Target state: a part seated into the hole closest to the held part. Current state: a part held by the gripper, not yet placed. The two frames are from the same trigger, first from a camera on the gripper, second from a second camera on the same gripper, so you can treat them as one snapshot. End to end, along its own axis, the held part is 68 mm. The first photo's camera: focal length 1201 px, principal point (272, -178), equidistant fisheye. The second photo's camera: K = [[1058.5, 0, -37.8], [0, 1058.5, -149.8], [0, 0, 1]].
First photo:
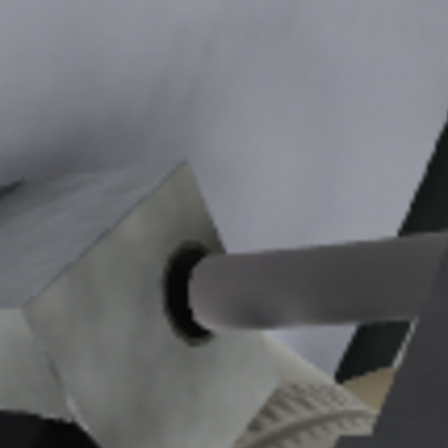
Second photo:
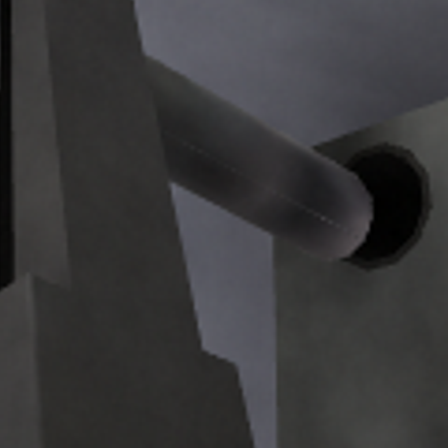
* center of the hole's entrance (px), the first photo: (194, 293)
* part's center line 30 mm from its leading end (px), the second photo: (168, 124)
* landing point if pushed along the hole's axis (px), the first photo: (180, 295)
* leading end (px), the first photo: (207, 294)
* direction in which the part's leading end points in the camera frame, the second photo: [0.80, 0.49, 0.34]
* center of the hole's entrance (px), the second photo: (376, 204)
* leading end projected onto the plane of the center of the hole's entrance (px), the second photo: (367, 232)
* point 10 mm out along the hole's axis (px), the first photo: (247, 289)
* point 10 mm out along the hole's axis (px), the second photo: (322, 176)
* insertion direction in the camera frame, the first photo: [-0.83, 0.27, 0.49]
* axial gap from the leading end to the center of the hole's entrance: 5.3 mm
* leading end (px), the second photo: (339, 218)
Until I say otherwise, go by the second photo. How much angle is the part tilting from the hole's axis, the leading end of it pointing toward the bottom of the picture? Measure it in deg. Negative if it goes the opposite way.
+1
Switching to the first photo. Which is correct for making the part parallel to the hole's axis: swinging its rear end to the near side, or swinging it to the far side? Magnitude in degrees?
near side, 1 degree
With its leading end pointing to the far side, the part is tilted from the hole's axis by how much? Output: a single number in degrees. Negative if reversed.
-1
